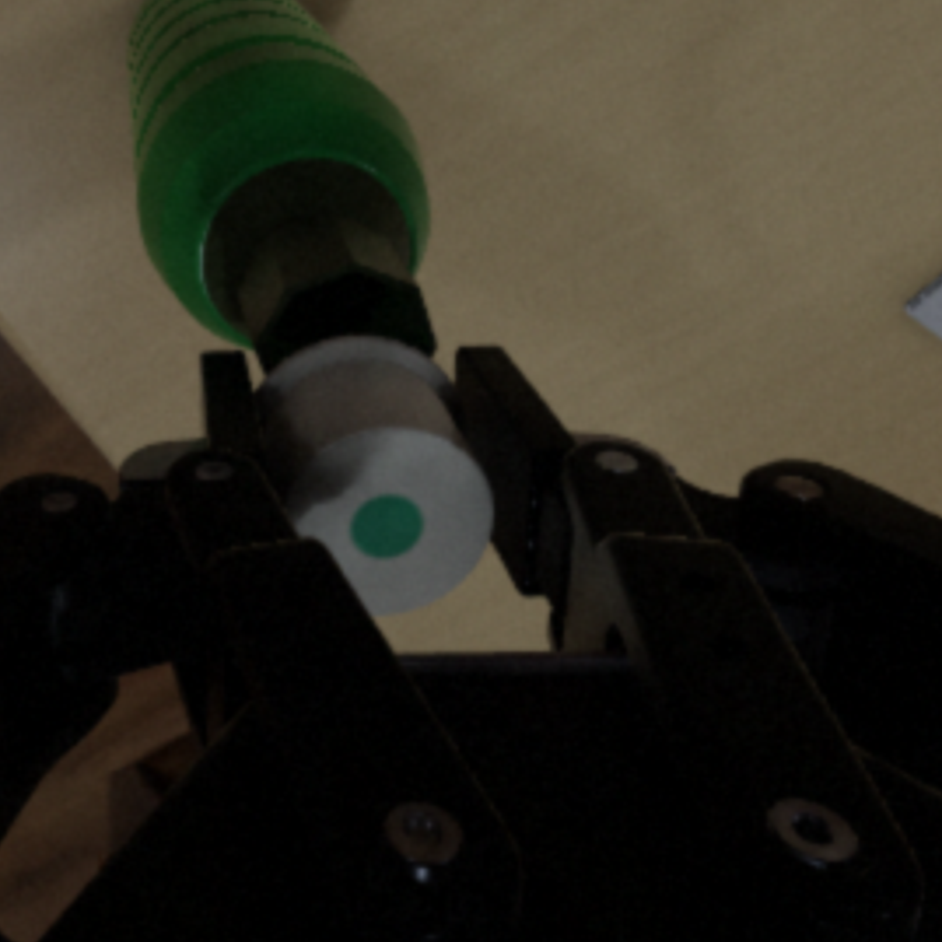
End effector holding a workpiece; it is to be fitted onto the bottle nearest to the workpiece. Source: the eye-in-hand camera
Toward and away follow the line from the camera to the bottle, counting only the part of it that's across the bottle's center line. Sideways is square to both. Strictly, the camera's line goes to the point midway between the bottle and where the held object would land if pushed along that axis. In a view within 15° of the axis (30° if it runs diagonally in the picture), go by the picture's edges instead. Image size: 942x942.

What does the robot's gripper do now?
Tilt the workpiece's rear end 4.4° farther from the camera, pivoting on its leading end. Move the workpiece 4.9 mm right and 12.3 mm closer to the camera. Then guide it straight on.
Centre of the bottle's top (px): [346, 347]
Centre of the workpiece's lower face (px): [350, 438]
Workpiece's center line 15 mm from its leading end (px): [373, 492]
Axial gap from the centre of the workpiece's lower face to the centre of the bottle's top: 5.6 mm
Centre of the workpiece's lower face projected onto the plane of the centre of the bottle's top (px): [343, 418]
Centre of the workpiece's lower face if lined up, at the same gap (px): [354, 365]
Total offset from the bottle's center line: 13.2 mm
